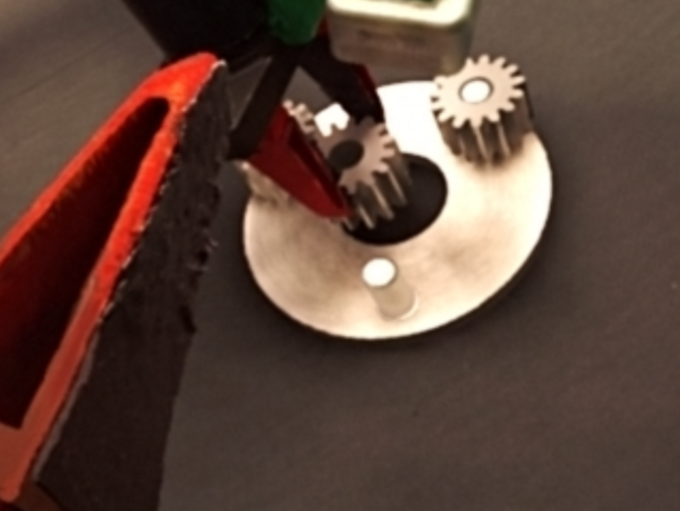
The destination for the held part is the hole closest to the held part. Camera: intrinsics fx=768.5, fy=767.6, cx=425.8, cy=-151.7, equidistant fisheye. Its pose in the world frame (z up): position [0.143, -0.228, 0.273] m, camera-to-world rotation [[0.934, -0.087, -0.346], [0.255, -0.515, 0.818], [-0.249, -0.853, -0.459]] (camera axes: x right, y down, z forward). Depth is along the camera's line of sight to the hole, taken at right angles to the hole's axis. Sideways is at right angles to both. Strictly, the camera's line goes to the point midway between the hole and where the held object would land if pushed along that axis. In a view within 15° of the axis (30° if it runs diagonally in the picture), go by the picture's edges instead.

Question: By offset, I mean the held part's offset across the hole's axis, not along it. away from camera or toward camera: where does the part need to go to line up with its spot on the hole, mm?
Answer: toward camera, 3.8 mm
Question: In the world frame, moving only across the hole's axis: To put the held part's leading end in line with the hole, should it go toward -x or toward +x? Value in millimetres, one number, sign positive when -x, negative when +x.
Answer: -8.8
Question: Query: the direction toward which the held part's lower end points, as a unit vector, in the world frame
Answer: [0.00, 0.02, -1.00]
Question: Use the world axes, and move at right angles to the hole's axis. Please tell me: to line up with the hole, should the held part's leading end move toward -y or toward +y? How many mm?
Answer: +y, 2.3 mm
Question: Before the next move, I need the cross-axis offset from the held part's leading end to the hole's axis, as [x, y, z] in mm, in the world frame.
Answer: [8.8, 2.3, 0.0]
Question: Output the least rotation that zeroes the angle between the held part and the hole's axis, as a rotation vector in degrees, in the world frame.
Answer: [-1, 0, 0]
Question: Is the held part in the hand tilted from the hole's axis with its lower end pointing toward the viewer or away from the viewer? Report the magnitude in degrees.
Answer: Away, 1 degree
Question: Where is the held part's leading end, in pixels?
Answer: (365, 189)
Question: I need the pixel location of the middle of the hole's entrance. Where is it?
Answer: (390, 196)
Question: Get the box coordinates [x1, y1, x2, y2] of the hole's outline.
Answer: [335, 152, 448, 245]
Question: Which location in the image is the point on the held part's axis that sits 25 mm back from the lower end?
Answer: (346, 155)
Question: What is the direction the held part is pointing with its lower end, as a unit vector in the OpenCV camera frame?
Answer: [0.25, 0.84, 0.47]
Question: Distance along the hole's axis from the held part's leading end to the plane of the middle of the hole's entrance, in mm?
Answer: 7.8 mm
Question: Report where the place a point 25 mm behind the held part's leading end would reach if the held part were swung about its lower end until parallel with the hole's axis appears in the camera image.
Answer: (346, 154)
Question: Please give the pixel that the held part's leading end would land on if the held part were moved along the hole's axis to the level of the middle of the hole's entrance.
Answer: (370, 199)
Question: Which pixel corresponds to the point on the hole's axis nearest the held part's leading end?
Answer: (385, 186)
